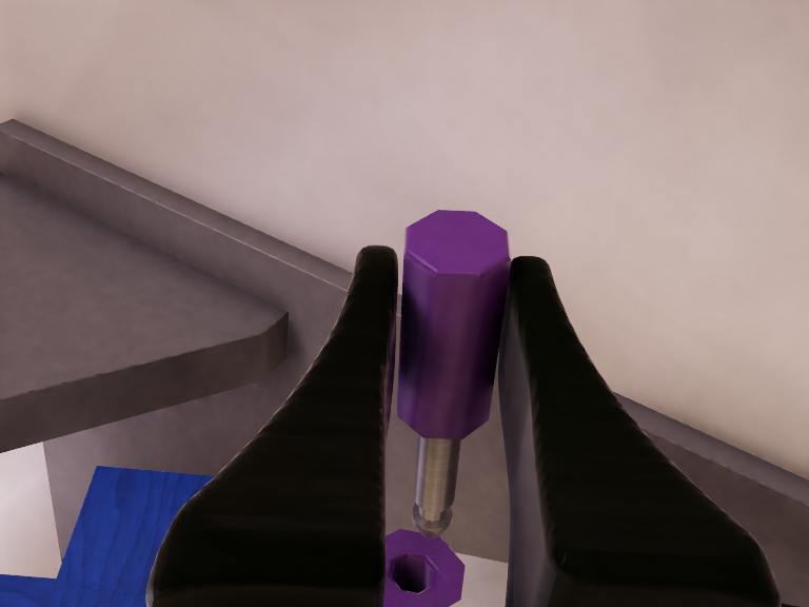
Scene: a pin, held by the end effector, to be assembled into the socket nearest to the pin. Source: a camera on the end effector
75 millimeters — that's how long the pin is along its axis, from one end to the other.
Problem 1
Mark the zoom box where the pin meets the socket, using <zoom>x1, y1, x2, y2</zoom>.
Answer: <zoom>290, 380, 510, 600</zoom>
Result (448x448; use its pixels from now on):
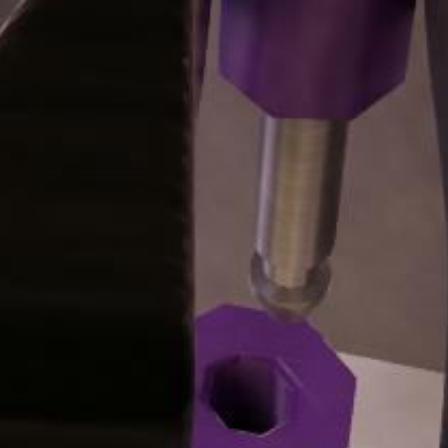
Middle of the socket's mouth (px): x=251, y=393
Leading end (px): x=287, y=307
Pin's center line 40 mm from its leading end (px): x=312, y=35
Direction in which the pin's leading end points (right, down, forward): [-0.04, 0.74, 0.67]
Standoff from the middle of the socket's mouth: 14 mm
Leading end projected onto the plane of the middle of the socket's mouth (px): x=270, y=397
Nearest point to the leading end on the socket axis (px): x=267, y=303
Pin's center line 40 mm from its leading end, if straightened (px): x=345, y=3

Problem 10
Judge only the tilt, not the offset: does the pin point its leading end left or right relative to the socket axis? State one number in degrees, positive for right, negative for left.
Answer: 3

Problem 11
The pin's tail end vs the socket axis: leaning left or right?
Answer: Left

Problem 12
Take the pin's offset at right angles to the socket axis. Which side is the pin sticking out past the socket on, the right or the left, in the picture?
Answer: right

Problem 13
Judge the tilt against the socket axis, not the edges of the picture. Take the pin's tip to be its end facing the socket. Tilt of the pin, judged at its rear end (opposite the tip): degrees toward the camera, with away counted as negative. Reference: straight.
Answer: 7°

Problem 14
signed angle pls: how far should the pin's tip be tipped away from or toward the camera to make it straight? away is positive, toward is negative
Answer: -7°
